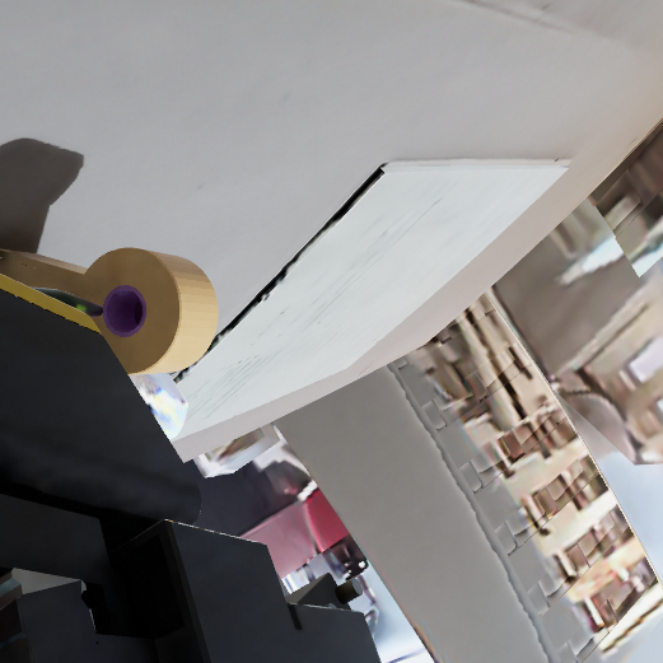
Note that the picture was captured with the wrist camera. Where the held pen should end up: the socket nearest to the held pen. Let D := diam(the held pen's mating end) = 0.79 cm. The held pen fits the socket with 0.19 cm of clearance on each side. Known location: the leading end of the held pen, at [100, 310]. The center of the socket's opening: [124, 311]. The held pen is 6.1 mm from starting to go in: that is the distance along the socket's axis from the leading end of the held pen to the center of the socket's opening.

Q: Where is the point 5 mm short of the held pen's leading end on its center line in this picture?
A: [90, 310]
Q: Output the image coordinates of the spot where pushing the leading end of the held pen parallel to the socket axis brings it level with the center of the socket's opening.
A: [113, 311]
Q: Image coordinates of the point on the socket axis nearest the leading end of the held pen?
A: [112, 310]
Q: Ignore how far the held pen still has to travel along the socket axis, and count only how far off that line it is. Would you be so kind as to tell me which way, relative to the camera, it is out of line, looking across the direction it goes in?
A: Away from the camera
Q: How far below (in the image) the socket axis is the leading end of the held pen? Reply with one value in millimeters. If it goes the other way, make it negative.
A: 0.3
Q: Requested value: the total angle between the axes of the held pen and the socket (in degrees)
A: 1°
